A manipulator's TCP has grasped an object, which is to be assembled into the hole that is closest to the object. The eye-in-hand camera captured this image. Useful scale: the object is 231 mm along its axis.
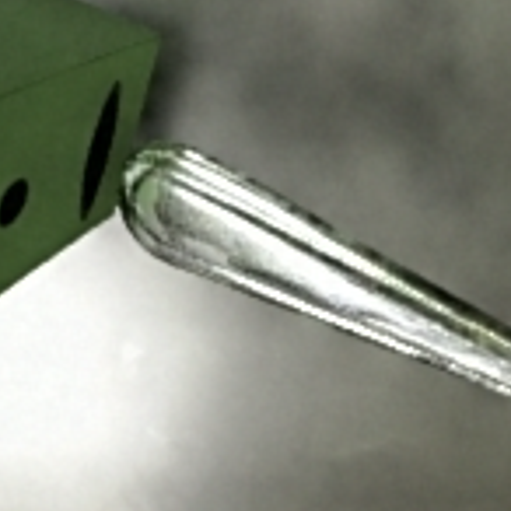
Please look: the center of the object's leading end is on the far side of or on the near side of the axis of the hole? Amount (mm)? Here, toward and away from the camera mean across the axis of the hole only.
Near side, 0.2 mm

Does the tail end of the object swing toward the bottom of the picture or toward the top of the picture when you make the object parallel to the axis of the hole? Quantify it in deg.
0°
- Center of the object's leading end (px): x=121, y=176
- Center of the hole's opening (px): x=99, y=153
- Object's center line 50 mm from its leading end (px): x=372, y=300
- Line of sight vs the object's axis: 67°
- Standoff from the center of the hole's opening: 6.0 mm
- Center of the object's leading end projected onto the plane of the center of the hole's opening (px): x=93, y=163
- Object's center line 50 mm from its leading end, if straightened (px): x=373, y=298
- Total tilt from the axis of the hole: 0°
